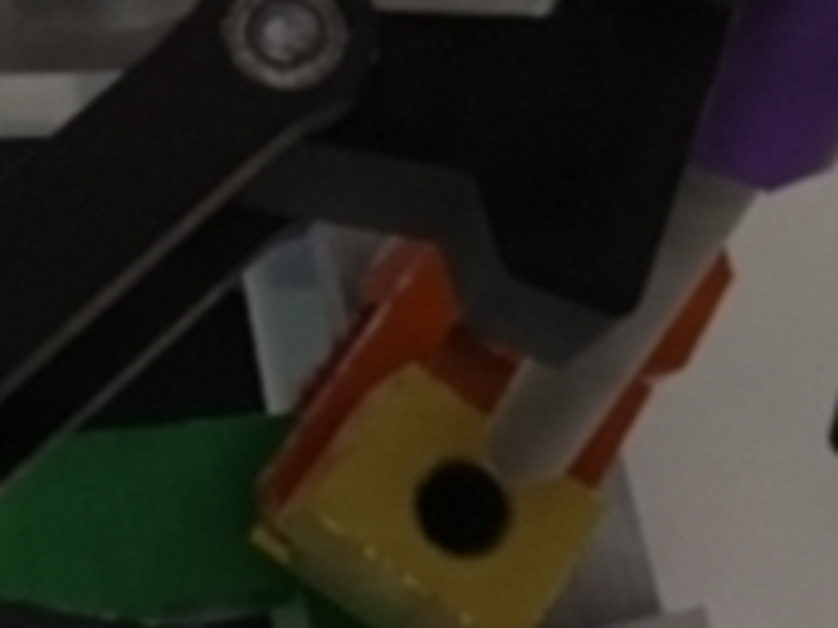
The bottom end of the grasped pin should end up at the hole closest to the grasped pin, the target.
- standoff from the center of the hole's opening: 0.008 m
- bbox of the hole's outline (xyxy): [418, 463, 507, 554]
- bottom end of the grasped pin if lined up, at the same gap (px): (492, 496)

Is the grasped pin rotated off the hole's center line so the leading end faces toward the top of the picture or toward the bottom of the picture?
down

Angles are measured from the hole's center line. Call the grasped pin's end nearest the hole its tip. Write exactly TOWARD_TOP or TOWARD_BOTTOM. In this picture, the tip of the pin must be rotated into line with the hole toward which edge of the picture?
TOWARD_TOP

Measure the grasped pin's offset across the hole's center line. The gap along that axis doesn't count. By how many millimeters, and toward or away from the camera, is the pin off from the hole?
4 mm away from the camera.

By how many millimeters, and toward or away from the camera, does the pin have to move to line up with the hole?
4 mm toward the camera.
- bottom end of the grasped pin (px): (516, 460)
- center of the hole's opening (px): (463, 508)
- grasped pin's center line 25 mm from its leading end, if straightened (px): (639, 400)
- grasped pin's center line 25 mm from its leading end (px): (606, 323)
